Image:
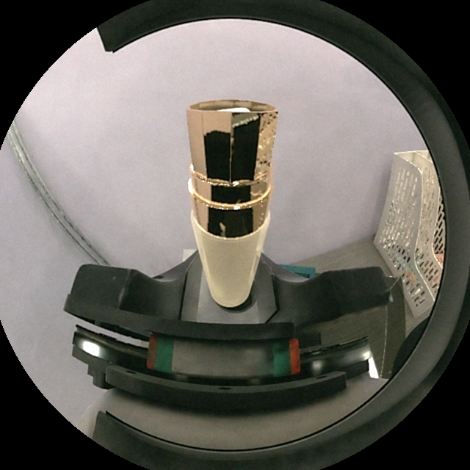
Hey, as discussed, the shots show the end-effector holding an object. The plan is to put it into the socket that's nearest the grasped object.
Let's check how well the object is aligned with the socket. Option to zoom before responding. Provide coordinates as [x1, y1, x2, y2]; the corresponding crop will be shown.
[130, 130, 320, 320]
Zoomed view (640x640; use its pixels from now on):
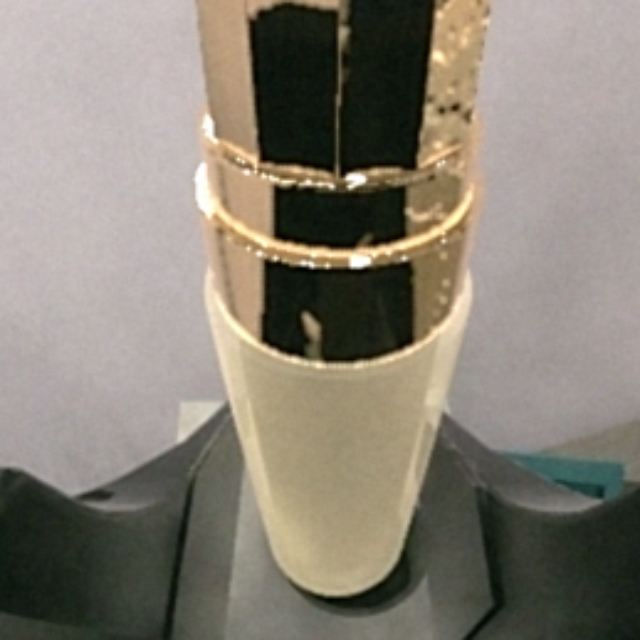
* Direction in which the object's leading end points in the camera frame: [-0.03, 0.62, 0.78]
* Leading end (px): [336, 533]
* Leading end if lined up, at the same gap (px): [355, 543]

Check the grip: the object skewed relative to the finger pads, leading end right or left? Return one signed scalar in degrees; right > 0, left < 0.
0.0
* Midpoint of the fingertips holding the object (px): [338, 393]

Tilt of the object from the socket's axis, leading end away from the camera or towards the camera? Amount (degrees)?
0.8° towards
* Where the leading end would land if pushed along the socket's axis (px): [336, 533]
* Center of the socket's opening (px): [355, 543]
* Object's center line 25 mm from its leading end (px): [336, 502]
